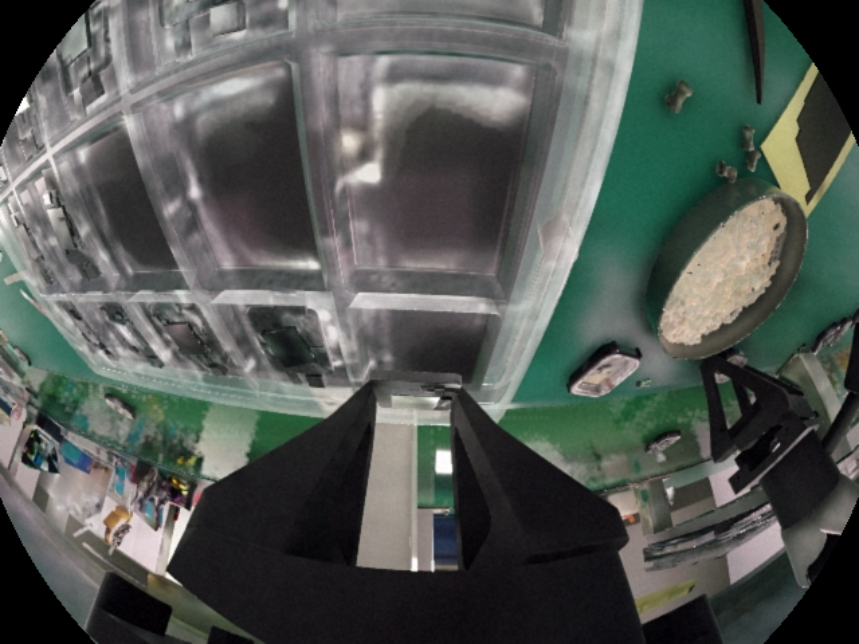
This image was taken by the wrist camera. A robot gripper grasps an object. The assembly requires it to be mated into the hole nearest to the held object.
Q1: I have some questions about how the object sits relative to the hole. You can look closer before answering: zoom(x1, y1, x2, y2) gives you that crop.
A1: zoom(240, 180, 560, 500)
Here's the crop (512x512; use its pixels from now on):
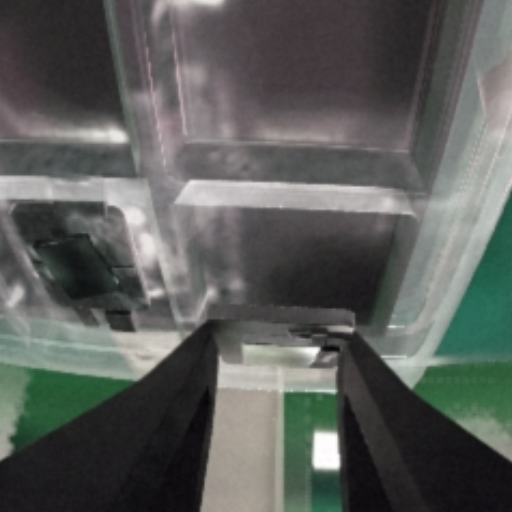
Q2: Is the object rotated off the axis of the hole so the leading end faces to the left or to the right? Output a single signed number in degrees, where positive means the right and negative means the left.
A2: 1
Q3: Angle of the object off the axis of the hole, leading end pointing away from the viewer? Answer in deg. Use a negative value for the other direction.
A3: -14
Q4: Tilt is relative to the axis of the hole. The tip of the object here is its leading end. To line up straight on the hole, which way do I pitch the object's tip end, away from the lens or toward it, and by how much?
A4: Away from the lens, 14°
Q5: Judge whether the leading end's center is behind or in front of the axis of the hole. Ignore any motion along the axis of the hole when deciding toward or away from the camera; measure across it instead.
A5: Behind
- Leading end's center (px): [279, 334]
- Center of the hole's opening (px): [292, 309]
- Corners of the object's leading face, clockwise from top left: [204, 301], [356, 309], [335, 357], [223, 352]
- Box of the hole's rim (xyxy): [175, 205, 420, 373]
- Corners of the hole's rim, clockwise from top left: [175, 205], [420, 216], [368, 373], [207, 368]
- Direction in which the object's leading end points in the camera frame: [0.03, -0.88, 0.48]
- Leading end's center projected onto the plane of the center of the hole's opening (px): [280, 313]
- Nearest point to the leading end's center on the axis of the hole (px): [291, 330]
